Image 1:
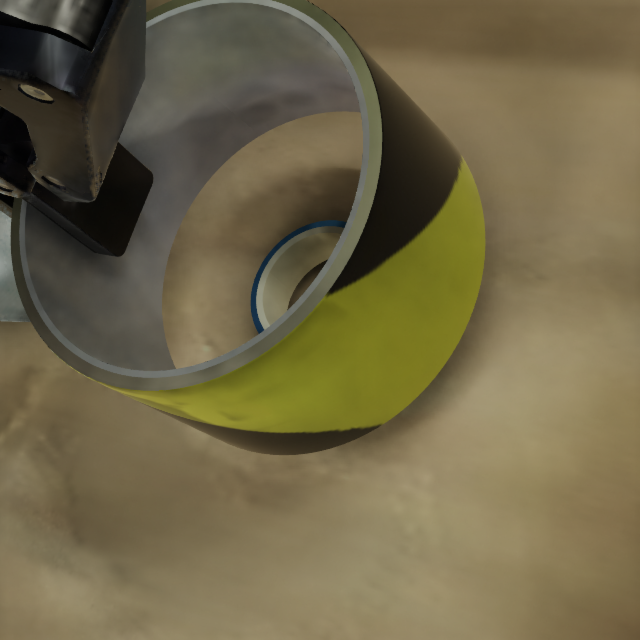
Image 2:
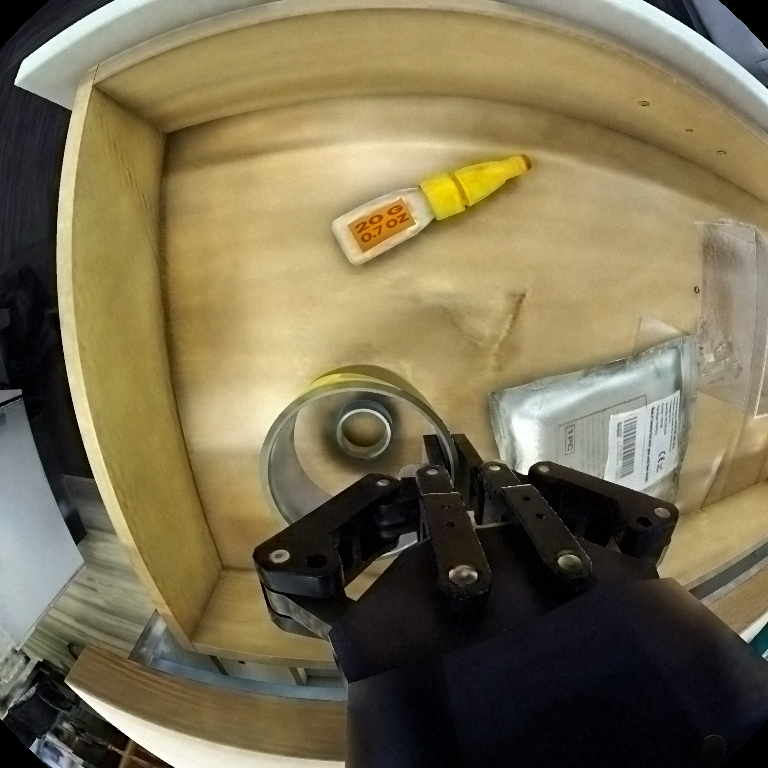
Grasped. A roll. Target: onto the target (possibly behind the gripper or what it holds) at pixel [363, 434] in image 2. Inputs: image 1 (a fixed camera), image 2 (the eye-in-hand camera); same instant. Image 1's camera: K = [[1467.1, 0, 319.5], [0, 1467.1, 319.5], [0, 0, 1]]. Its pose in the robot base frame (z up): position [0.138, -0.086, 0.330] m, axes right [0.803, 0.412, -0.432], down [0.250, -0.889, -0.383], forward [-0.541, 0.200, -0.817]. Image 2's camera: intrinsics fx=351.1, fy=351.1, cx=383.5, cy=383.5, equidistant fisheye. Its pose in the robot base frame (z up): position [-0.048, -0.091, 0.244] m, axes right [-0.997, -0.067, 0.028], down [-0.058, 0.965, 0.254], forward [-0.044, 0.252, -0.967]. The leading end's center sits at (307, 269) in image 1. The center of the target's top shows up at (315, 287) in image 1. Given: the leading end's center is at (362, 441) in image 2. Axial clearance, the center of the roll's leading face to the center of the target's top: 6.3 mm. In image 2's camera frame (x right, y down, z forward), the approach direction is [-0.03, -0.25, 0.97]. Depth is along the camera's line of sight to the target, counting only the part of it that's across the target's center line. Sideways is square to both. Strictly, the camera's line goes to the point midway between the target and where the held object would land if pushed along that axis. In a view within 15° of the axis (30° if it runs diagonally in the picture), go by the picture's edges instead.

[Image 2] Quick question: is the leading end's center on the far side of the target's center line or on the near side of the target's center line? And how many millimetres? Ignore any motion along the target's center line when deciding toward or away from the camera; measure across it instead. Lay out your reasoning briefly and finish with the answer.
Image 2: leading end at (362, 441), target at (363, 434)
Image 1: leading end at (307, 269), target at (315, 287)
Let g be the gap along the axis, d the offset away from image 2's camera, and s the offset to the right in image 2
s ≈ -0.2 mm
In image 2 it looks 4.1 mm out along the axis: 0.39 g + 0.92 d = 4.1
In image 1 it looks 4.1 mm out along the axis: 0.59 g + 0.28 d + 0.75 s = 4.1
Solving: g = 6.4 mm, d = 1.8 mm
Final answer: far side, 1.8 mm
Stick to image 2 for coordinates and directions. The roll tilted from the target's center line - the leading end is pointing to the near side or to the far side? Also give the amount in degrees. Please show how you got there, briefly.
If it were straight, the roll would be seen about 24° from end-on
It's seen about 19° from end-on
Its back end leans 24 - 19 = 5° to the near side, so its leading end points to the far side
Final answer: far side, 5°
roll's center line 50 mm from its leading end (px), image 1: (191, 185)
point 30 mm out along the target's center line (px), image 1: (254, 230)
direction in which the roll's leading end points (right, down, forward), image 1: [0.46, 0.31, 0.84]
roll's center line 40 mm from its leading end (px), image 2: (359, 470)
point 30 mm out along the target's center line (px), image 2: (361, 457)
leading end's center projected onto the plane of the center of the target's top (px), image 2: (363, 437)
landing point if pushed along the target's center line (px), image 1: (319, 280)
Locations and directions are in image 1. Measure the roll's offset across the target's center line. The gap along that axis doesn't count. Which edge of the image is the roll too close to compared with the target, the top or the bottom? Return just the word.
top
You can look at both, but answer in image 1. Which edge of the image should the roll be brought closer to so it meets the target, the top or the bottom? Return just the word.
bottom
